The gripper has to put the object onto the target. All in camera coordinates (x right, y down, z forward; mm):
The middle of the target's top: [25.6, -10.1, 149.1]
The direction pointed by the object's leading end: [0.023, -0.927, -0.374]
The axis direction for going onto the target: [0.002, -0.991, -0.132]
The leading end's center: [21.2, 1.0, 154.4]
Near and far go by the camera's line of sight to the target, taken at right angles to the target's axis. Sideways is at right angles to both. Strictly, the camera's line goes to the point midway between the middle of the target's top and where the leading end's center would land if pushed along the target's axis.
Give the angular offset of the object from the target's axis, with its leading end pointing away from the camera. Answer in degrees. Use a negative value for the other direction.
-14

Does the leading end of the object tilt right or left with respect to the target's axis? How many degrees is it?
Right, 3°

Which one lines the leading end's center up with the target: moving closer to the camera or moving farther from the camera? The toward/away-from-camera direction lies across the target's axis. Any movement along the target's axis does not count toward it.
Closer

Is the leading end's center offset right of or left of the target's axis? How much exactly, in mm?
Left, 5 mm
